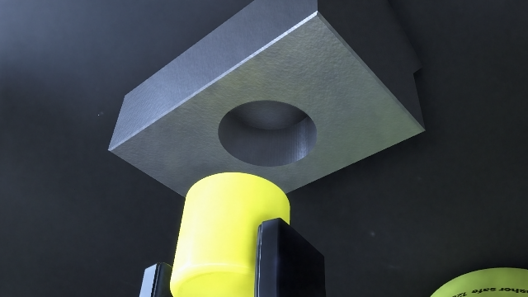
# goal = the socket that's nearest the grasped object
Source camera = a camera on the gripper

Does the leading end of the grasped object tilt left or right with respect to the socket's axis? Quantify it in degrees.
0 degrees
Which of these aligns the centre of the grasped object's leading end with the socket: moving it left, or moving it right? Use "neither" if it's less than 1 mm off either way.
Right
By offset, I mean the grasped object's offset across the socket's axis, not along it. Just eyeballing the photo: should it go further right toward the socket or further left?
It should go further right.
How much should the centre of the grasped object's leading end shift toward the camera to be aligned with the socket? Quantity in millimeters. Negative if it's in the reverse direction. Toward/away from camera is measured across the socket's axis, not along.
+2.4
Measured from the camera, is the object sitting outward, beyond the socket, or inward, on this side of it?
Outward
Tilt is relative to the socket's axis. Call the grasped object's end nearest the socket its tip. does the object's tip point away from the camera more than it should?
yes
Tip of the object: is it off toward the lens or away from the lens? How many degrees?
Away from the lens, 4°
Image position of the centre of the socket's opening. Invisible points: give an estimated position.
(267, 135)
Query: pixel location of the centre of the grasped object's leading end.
(237, 206)
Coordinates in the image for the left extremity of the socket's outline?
(217, 132)
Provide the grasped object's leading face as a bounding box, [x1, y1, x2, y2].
[185, 172, 289, 236]
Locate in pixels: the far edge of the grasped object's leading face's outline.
(236, 236)
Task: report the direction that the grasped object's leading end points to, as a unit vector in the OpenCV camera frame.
[0.05, -0.72, 0.69]
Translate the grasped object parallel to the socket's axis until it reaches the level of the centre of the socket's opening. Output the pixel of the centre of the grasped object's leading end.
(243, 138)
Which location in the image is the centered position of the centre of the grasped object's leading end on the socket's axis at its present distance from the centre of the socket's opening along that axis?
(263, 203)
